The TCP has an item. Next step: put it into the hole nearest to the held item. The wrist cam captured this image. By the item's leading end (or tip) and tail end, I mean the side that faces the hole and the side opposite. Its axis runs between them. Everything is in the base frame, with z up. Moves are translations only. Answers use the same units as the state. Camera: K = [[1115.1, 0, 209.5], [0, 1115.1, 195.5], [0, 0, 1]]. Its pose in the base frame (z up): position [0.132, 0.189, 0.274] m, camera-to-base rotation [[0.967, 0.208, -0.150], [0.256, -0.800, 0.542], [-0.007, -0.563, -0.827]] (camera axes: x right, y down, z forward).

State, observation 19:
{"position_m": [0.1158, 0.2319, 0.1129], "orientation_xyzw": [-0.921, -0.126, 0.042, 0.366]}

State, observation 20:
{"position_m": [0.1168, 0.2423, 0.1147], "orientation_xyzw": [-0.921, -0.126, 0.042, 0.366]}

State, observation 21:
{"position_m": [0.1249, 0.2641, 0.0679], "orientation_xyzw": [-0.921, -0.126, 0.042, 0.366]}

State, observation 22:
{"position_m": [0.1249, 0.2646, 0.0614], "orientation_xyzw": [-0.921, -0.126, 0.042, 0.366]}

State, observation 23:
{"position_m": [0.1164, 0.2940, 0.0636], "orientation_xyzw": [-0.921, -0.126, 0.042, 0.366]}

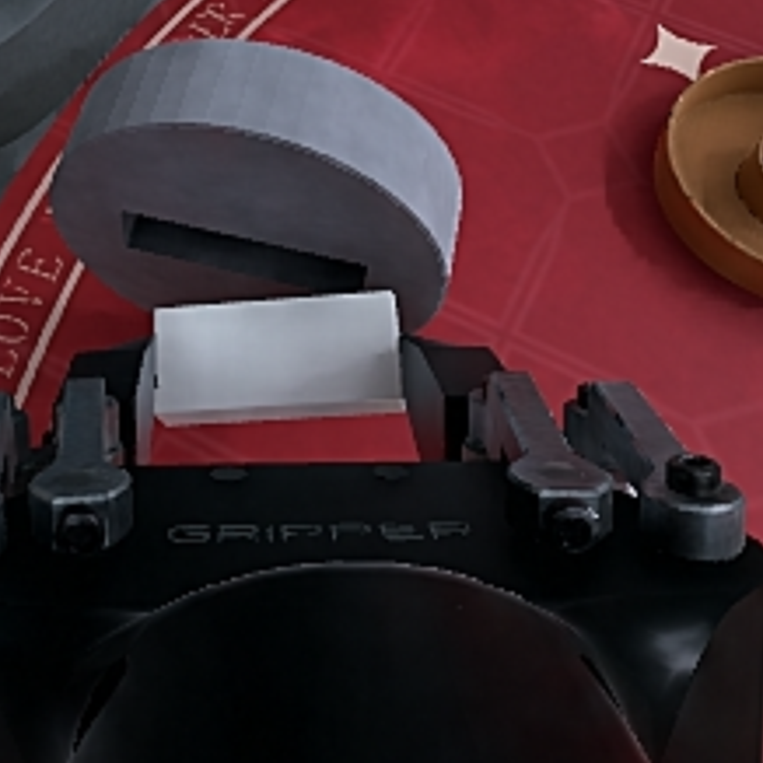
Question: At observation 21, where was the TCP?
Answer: [0.1249, 0.2641, 0.0679]
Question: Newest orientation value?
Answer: [-0.921, -0.126, 0.042, 0.366]
